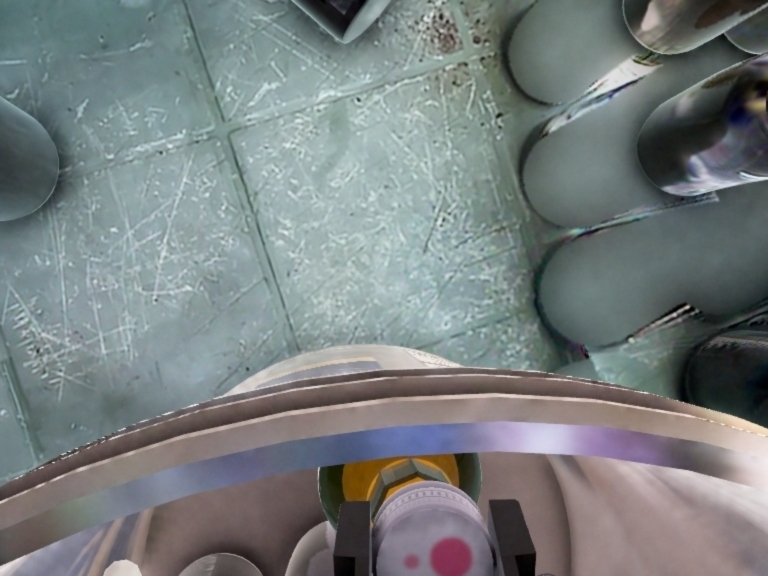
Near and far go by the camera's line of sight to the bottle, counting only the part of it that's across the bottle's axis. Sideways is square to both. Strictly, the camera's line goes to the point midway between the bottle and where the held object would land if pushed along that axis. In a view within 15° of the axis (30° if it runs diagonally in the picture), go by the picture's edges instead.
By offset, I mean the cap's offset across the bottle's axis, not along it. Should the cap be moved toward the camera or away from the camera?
toward the camera
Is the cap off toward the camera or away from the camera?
away from the camera
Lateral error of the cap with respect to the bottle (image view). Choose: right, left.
Right
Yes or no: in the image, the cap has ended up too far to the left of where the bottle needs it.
No
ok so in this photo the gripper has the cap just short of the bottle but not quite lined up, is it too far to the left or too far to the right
too far to the right
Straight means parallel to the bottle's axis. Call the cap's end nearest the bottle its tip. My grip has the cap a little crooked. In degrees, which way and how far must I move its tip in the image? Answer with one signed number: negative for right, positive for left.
5°
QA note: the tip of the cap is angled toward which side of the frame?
Right
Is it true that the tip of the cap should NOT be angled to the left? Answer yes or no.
no
